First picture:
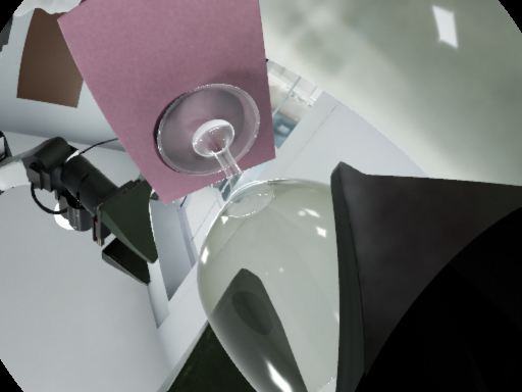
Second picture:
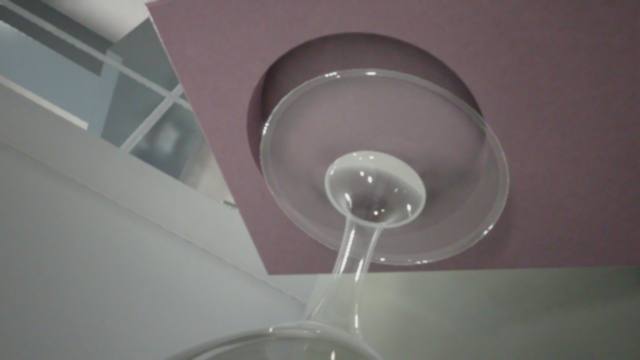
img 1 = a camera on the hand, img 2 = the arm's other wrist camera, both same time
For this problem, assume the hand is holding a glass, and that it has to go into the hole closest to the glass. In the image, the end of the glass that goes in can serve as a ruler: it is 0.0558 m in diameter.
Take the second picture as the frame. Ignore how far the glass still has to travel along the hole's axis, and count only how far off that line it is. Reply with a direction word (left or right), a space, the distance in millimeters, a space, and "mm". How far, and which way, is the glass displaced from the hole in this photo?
right 5.6 mm
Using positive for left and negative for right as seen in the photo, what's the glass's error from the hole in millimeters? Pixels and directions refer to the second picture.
-5.6 mm
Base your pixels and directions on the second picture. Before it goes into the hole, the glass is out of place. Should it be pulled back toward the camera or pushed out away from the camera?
Pulled back
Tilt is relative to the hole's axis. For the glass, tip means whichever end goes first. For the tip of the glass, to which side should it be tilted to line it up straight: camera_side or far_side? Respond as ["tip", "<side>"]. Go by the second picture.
["tip", "far_side"]
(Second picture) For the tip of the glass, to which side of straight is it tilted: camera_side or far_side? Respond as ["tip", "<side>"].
["tip", "camera_side"]
